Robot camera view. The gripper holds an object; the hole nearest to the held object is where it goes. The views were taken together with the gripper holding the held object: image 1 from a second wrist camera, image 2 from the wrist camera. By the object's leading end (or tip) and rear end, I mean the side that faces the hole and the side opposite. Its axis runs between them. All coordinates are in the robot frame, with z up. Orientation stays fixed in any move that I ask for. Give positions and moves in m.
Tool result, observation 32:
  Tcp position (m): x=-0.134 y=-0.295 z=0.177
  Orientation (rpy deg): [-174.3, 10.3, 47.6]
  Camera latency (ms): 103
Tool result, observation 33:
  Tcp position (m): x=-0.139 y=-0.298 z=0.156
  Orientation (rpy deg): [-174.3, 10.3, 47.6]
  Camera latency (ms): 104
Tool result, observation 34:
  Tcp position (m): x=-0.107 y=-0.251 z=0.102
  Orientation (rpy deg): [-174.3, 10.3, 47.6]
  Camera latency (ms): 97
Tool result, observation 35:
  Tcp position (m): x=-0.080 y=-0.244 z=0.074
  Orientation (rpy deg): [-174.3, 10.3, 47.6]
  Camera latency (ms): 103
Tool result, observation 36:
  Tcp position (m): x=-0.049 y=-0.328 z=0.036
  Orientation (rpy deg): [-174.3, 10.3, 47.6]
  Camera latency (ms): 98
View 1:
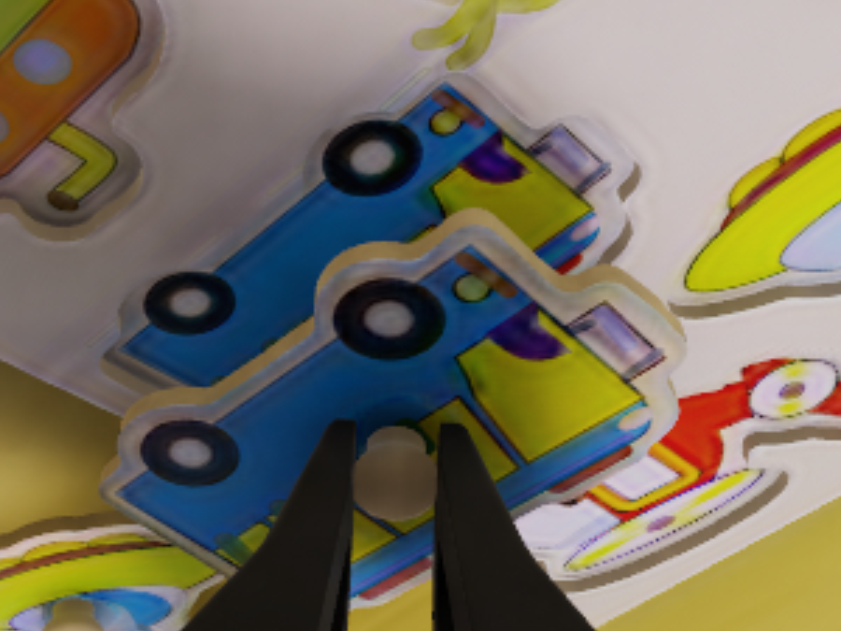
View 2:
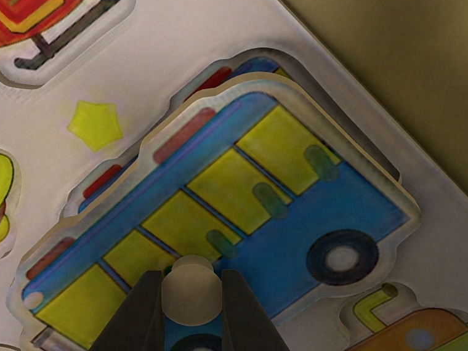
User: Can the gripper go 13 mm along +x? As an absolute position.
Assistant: x=-0.036 y=-0.328 z=0.036
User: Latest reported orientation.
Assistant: [-174.3, 10.3, 47.6]
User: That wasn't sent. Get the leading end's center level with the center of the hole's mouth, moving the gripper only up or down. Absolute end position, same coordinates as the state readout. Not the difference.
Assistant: x=-0.049 y=-0.328 z=0.012
